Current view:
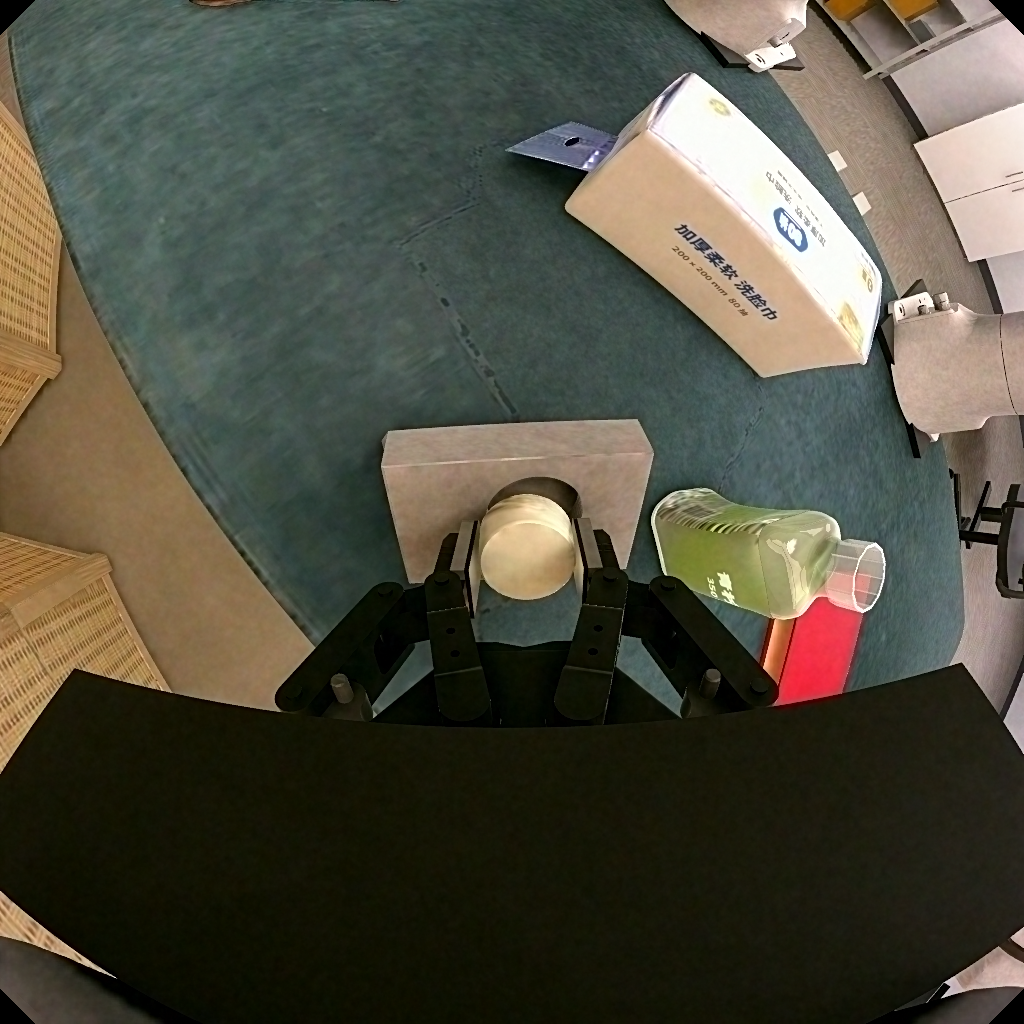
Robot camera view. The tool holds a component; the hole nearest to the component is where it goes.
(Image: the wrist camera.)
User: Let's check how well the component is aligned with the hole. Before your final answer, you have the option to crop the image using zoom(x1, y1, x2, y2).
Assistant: zoom(390, 440, 610, 660)
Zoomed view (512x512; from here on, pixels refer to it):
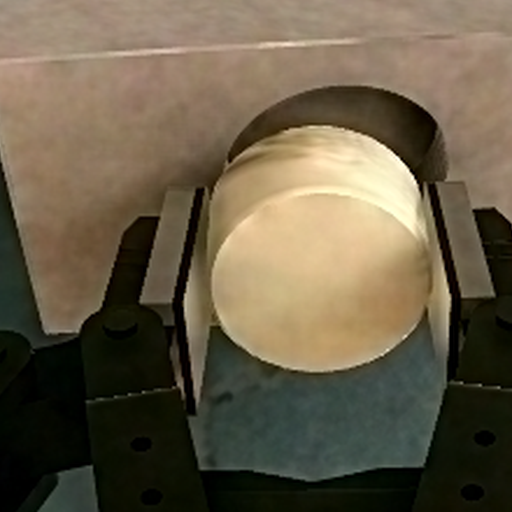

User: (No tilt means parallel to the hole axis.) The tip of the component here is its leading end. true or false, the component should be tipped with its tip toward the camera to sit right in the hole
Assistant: true

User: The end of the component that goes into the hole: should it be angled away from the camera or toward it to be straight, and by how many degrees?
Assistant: Toward the camera, 15.0°

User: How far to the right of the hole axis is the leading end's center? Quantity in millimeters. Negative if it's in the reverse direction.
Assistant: -5.2

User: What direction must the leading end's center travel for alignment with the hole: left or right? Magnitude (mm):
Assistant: right, 5.2 mm
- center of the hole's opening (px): [337, 173]
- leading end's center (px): [316, 222]
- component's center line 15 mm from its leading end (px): [319, 270]
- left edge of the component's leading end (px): [209, 237]
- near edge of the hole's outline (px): [325, 87]
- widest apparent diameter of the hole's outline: 226 px
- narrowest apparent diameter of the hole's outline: 162 px
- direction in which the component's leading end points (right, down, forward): [-0.01, -0.48, 0.87]
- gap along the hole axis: 12.1 mm
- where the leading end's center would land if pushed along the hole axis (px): [309, 176]
